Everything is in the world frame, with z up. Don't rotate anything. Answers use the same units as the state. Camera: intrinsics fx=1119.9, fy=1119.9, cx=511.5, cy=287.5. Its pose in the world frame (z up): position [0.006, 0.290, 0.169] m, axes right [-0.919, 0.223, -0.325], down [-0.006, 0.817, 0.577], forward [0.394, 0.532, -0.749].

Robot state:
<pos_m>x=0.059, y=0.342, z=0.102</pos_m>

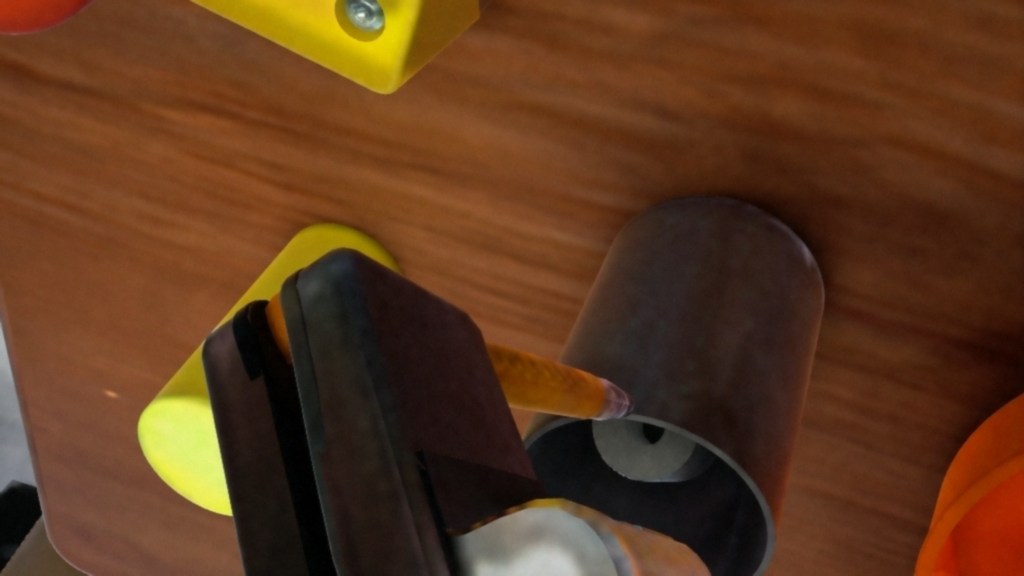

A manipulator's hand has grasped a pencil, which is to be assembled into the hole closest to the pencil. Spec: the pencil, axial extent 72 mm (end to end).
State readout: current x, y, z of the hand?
x=0.059, y=0.342, z=0.102

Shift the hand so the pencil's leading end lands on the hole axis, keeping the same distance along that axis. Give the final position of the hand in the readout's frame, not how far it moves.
x=0.065, y=0.343, z=0.103
